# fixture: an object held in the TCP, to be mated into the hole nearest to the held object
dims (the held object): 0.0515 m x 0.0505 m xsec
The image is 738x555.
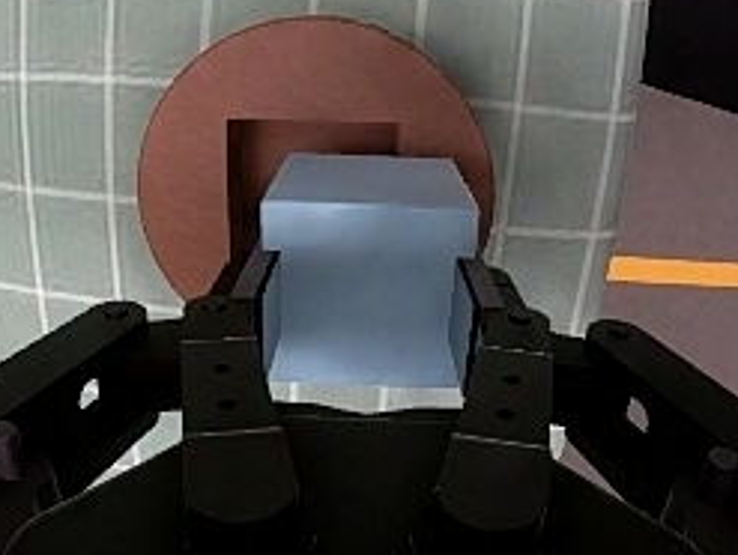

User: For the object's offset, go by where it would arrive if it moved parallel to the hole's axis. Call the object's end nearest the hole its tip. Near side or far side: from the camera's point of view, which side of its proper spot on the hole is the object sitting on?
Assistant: Far side
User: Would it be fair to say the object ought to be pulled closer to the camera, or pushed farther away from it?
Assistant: pulled
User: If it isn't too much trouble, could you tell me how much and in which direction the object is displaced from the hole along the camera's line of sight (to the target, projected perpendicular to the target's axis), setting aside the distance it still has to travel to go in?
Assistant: 5.9 mm away from the camera
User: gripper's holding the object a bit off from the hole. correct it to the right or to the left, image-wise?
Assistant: to the left
